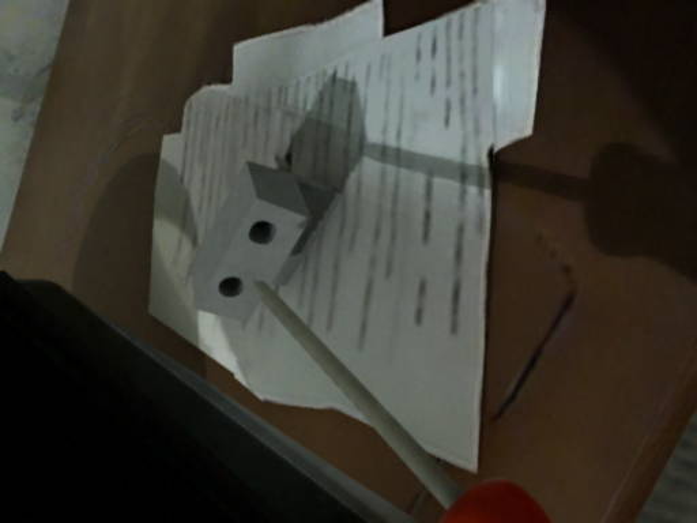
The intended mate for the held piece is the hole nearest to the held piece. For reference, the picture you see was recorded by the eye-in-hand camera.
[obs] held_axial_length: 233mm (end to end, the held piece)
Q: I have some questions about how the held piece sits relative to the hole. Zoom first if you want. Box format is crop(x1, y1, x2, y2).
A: crop(150, 210, 320, 380)
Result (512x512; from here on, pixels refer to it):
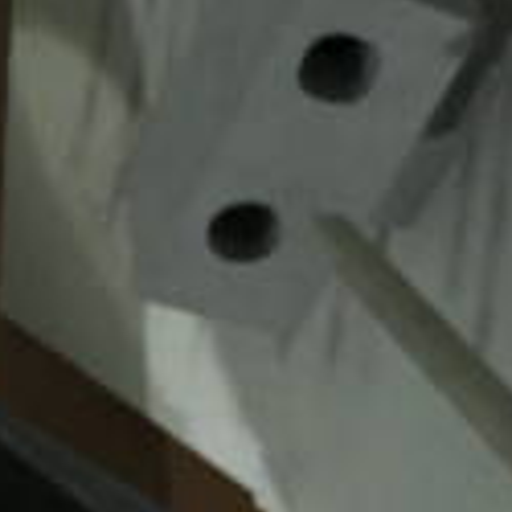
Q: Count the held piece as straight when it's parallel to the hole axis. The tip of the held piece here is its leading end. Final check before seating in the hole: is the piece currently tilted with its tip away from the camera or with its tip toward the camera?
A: It is tilted with its tip 7° away from the camera.
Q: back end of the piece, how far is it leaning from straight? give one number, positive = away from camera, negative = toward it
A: -7°
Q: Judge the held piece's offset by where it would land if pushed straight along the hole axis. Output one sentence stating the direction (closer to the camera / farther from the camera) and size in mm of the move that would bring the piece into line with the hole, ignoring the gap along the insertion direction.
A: Move it 3.6 mm closer to the camera.
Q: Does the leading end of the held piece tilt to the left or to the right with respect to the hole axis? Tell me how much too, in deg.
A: left, 16°
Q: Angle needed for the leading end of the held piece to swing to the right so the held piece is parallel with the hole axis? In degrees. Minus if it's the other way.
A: 16
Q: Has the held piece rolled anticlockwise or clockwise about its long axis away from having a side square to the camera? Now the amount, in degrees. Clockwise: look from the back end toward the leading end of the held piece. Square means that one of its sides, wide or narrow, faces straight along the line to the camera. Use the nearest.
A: Can't tell exactly from this view: probably between 46° clockwise and 16° clockwise. A closer look or another angle would help.
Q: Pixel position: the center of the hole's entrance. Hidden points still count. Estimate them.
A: (340, 69)
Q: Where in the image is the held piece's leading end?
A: (314, 215)
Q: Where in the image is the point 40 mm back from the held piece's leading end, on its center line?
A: (457, 370)
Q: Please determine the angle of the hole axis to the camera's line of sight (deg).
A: 34°
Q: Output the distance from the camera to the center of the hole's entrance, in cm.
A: 25.1 cm
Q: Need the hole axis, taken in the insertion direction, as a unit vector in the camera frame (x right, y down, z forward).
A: [-0.26, -0.58, 0.77]
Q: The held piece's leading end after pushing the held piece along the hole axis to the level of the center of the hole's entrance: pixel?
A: (288, 104)
